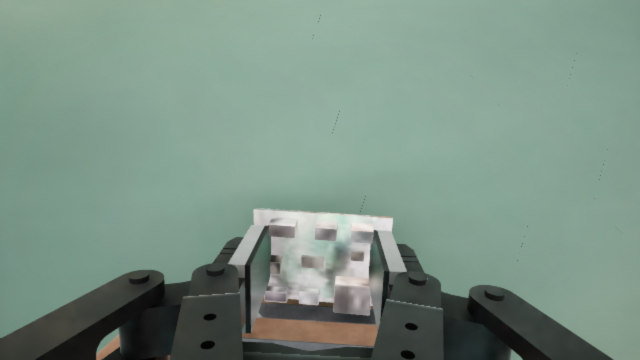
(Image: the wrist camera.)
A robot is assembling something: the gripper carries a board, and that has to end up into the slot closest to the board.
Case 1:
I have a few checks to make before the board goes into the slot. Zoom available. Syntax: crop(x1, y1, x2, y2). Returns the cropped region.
crop(190, 50, 500, 360)
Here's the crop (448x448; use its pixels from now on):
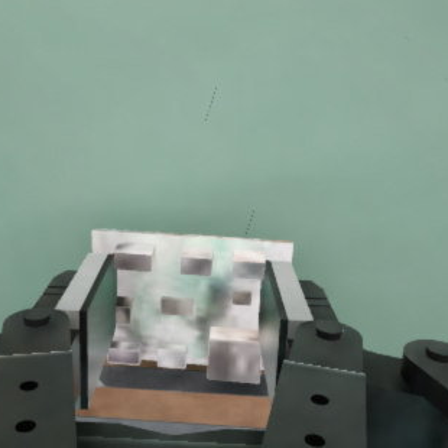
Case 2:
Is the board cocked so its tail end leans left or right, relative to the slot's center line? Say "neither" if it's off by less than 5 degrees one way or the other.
neither
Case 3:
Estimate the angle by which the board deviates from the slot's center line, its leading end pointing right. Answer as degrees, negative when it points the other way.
-1
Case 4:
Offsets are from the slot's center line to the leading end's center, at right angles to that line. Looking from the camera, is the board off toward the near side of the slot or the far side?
Far side
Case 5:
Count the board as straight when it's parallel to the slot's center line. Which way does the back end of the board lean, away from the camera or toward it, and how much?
Toward the camera, 10 degrees.
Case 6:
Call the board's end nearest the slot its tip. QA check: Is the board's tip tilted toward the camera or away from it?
The tip is tilted 10° away from the camera.
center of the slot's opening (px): (186, 380)
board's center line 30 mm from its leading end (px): (189, 270)
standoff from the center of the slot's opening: 1.9 mm
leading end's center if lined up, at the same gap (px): (186, 374)
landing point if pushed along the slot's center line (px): (185, 376)
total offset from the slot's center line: 2.4 mm
